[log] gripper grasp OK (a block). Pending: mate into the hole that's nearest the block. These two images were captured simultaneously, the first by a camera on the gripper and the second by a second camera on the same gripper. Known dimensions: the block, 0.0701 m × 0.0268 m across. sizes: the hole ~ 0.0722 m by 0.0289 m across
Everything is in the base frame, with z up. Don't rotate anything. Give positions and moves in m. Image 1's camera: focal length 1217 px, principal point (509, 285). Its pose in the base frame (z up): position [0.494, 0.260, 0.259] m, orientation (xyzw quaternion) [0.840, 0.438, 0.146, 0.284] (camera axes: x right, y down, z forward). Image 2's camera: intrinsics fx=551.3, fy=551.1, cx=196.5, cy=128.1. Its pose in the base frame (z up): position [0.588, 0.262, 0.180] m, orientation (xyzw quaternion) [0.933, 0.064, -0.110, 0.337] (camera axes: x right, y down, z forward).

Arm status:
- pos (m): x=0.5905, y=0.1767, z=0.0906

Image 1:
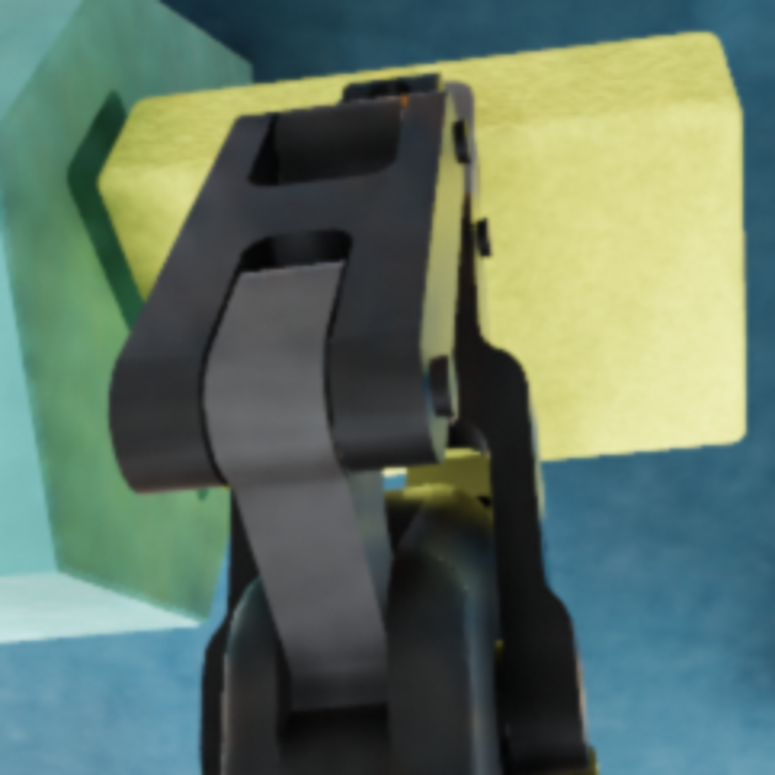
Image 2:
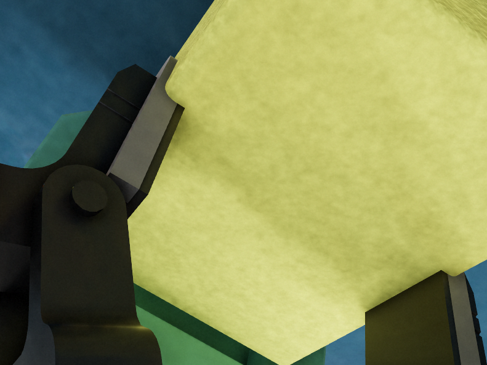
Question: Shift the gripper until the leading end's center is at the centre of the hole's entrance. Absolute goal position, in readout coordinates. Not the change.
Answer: x=0.5883, y=0.1760, z=0.0923
